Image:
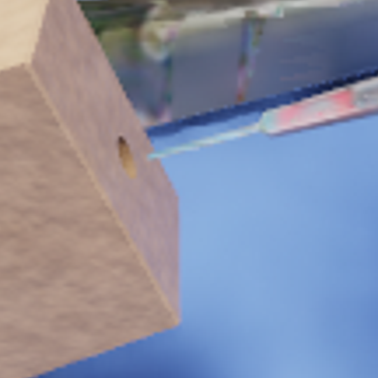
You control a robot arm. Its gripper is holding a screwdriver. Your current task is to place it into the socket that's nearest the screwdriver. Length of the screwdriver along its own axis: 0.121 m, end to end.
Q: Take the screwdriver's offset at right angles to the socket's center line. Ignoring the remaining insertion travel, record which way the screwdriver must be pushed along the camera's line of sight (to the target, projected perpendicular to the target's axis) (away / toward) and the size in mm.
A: Toward, 10.1 mm
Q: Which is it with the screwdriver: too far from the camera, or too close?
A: Too far from the camera, 10.1 mm.
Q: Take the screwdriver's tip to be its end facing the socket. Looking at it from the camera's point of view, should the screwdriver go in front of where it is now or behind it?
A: front
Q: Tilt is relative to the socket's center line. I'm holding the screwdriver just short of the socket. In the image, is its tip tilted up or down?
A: Up
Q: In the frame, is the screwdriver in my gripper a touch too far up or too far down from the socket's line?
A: down
